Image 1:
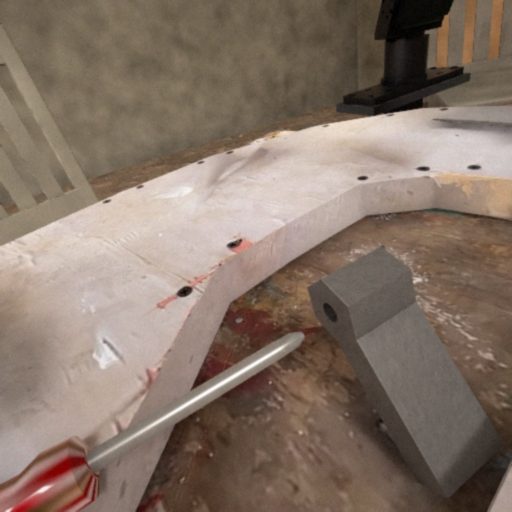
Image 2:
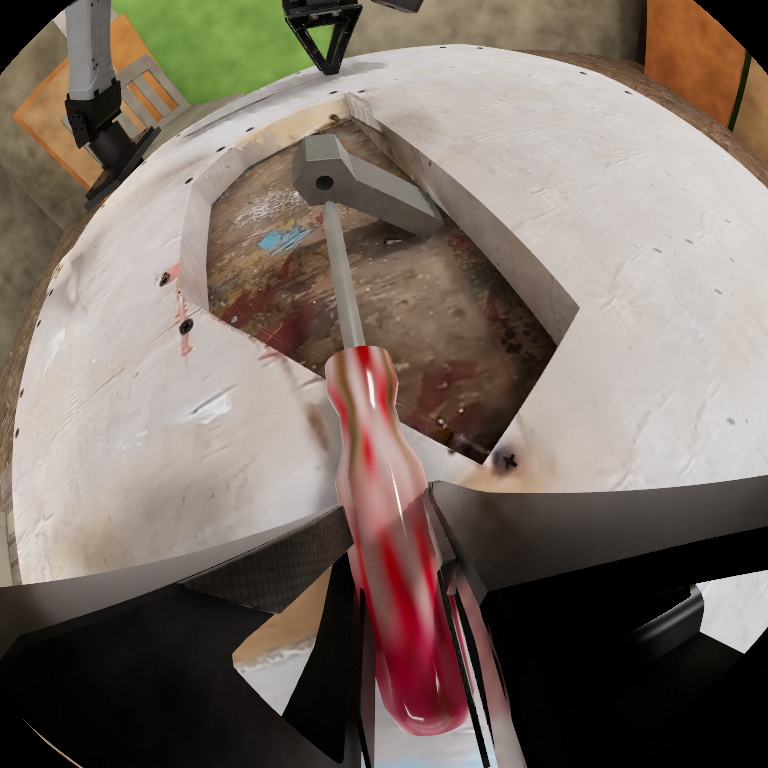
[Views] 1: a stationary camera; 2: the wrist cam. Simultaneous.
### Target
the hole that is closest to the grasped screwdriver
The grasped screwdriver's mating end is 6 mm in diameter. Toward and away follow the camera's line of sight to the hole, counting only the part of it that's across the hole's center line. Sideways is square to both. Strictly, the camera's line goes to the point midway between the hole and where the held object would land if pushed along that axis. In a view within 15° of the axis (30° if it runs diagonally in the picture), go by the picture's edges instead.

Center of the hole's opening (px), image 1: (330, 312)
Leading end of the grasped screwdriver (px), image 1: (303, 334)
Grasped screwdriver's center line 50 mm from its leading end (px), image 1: (166, 416)
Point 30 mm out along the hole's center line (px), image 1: (257, 356)
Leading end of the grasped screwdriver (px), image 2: (328, 202)
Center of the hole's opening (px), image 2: (324, 183)
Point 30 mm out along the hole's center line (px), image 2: (331, 223)
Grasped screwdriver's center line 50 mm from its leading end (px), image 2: (344, 294)
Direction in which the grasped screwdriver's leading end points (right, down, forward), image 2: [-0.20, -0.89, 0.40]
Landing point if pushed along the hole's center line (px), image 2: (326, 187)
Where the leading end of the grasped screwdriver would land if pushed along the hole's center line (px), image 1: (330, 317)
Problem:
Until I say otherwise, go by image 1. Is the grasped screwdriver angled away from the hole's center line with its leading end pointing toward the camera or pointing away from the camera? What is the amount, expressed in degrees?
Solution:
Toward, 1°
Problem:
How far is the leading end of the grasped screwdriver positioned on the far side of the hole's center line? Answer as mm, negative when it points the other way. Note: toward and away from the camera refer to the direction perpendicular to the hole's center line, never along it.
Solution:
2
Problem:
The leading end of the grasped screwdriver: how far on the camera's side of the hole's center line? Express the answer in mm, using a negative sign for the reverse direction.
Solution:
-2
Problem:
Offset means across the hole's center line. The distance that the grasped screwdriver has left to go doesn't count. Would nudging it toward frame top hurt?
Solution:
No
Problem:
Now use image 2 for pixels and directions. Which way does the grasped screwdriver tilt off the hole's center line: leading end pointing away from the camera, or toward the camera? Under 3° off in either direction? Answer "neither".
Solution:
neither
